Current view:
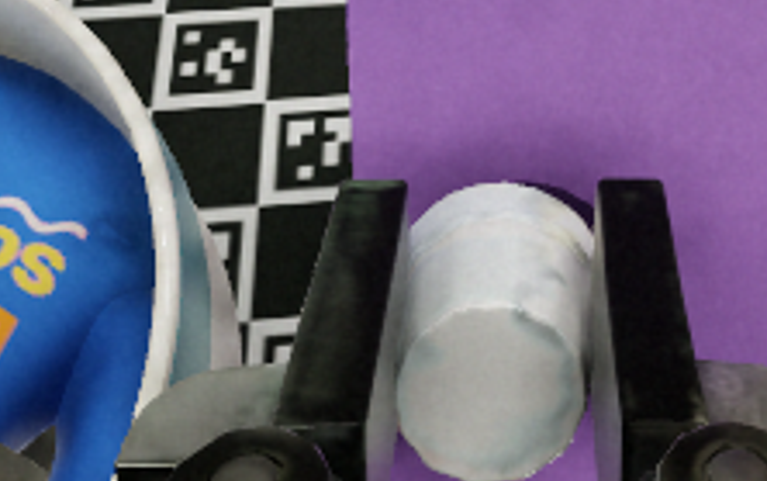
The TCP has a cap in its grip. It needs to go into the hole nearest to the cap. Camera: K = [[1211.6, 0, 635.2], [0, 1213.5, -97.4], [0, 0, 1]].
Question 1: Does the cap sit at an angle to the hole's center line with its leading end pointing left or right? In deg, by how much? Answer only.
0 degrees

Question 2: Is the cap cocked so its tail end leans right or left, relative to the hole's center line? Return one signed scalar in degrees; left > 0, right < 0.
0

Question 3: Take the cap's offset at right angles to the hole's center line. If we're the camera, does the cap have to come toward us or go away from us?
away from us

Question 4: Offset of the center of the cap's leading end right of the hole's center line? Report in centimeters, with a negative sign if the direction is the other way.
-0.3

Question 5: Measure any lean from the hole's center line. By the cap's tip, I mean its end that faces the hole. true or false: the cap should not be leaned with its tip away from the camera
true

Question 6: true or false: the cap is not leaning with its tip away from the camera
false
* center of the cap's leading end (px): (498, 284)
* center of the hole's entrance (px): (520, 286)
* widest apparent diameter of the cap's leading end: 216 px
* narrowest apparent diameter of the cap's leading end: 204 px
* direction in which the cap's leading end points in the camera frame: [-0.08, -0.14, 0.99]
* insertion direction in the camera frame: [-0.07, -0.18, 0.98]
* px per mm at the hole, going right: 8.1
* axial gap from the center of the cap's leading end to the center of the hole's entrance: 0.8 cm
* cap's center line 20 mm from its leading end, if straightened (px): (490, 382)
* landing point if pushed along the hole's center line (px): (501, 252)
